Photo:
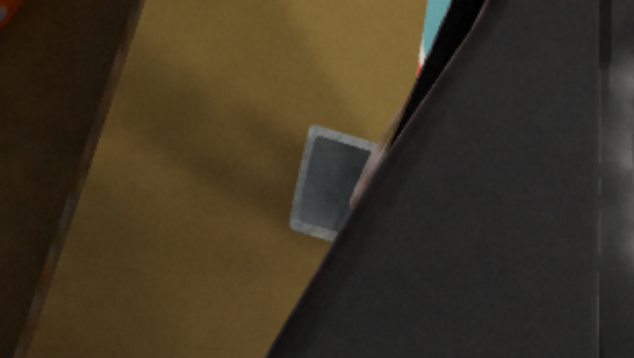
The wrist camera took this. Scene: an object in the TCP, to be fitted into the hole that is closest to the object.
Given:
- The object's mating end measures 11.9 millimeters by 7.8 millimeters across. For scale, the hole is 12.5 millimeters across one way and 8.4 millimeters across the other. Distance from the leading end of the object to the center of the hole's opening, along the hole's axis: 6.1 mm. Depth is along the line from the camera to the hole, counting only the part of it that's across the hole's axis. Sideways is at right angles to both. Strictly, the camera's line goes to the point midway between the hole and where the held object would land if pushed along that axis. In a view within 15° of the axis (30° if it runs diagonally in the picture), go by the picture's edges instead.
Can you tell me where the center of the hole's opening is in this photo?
[338, 186]
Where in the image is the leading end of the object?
[385, 197]
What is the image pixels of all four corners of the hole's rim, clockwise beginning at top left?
[314, 134], [378, 153], [363, 240], [296, 220]
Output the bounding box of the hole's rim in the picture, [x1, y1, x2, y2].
[296, 134, 378, 240]
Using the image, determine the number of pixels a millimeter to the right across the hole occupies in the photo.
8.2
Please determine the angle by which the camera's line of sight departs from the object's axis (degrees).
36
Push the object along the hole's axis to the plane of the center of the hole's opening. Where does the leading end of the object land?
[368, 224]
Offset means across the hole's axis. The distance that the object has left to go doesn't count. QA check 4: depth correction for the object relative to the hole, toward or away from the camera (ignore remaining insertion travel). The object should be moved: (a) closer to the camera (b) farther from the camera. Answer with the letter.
b
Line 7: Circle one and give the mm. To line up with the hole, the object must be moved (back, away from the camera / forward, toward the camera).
Back, away from the camera, 2.4 mm
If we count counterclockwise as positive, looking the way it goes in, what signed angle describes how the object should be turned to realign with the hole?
12°
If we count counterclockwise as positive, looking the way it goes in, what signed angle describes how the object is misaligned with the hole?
-12°
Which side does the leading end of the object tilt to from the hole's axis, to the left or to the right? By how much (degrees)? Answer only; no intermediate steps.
1° left
